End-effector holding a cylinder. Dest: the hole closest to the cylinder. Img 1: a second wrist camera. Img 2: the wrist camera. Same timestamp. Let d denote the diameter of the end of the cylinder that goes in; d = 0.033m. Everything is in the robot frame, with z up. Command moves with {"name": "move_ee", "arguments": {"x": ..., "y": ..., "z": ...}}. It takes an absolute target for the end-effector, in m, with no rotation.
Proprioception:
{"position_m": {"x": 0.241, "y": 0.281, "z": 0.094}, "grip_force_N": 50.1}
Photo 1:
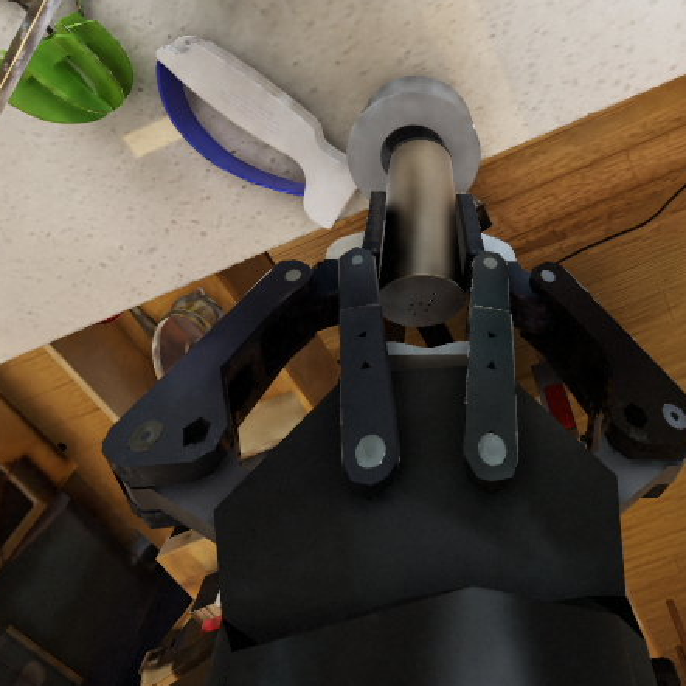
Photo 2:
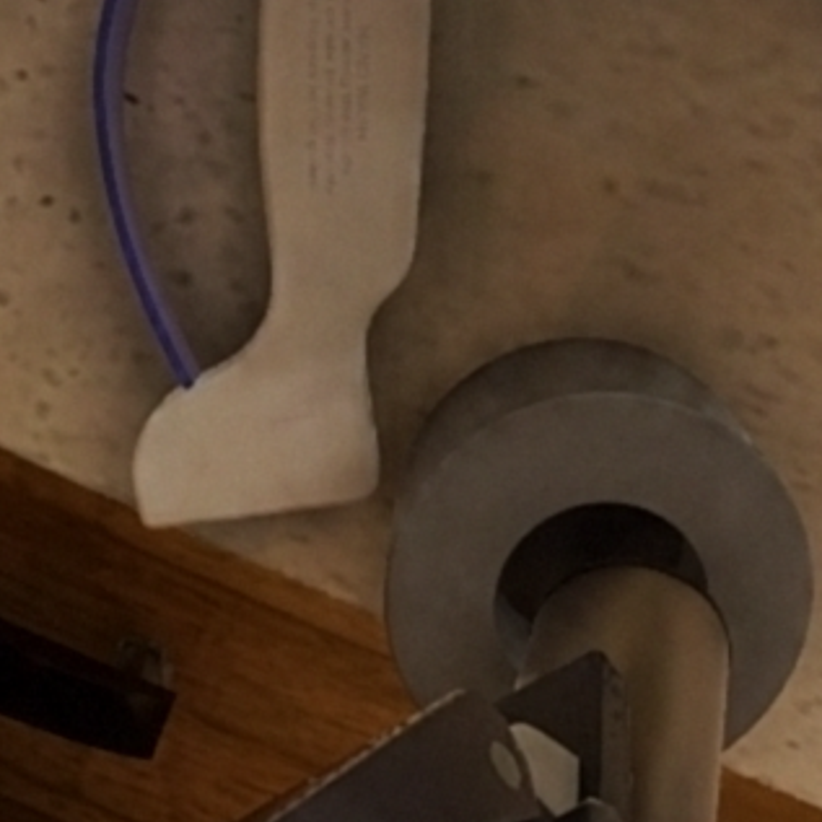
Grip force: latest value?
50.1 N
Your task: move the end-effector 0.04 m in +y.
{"name": "move_ee", "arguments": {"x": 0.241, "y": 0.321, "z": 0.094}}
